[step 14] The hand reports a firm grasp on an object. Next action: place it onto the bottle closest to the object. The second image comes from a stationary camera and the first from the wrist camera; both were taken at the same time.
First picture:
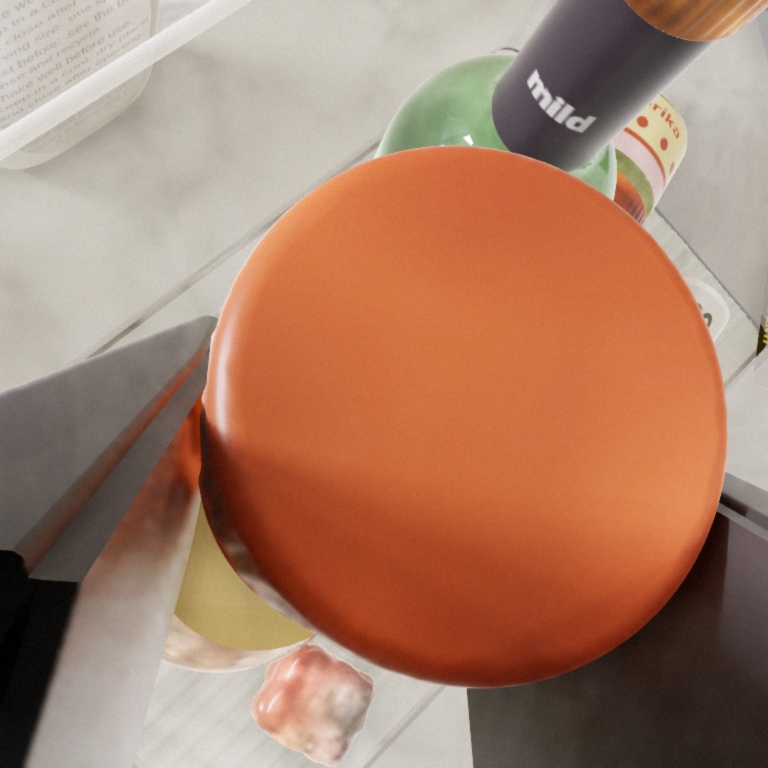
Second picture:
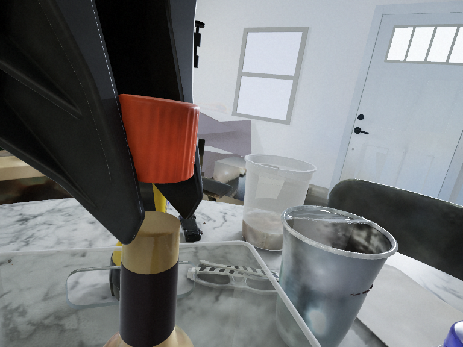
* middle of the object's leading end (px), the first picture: [377, 456]
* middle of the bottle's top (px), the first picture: [262, 533]
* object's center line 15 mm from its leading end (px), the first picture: [445, 419]
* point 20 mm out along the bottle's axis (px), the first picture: [285, 533]
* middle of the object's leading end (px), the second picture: [155, 170]
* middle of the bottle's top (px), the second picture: [152, 222]
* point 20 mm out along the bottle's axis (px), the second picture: [155, 170]
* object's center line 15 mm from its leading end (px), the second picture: [158, 123]
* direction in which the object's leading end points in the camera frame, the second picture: [-0.15, 0.95, 0.28]
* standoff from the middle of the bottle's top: 22.2 mm
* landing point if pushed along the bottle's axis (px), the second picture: [152, 233]
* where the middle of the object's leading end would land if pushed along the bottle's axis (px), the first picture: [327, 478]
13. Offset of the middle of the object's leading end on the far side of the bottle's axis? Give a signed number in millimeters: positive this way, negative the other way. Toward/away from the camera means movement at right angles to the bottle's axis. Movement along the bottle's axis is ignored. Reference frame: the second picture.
-7.7
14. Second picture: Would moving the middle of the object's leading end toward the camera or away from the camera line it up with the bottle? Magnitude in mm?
away, 7.7 mm
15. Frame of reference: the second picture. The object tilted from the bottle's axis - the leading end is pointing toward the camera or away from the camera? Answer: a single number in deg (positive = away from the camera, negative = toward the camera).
+1
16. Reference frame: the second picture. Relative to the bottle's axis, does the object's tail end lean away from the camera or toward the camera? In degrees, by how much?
toward, 1°
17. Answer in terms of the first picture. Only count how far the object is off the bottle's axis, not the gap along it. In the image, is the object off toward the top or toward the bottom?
Top
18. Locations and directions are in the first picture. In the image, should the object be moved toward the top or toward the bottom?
Bottom
